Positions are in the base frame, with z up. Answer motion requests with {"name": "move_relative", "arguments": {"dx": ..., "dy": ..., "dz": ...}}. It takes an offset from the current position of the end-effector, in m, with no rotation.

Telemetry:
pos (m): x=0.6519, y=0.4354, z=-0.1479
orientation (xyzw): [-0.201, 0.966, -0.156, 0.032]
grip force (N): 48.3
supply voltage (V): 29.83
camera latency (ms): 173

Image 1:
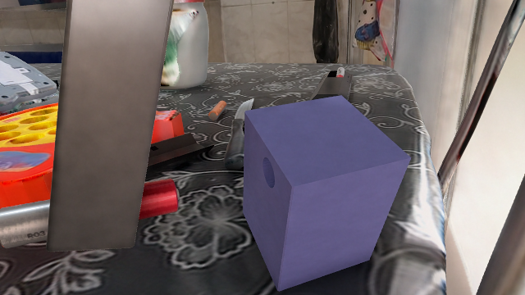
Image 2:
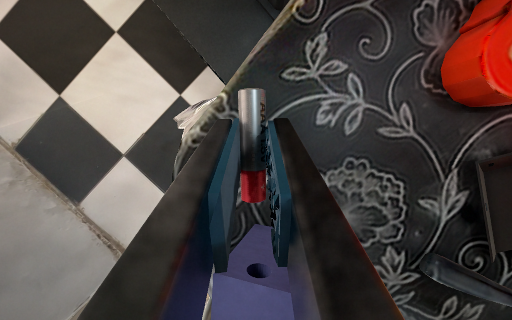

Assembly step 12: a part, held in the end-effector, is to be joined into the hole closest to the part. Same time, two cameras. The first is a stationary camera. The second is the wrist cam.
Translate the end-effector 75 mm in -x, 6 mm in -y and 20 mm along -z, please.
{"name": "move_relative", "arguments": {"dx": -0.0750, "dy": -0.0060, "dz": -0.0200}}
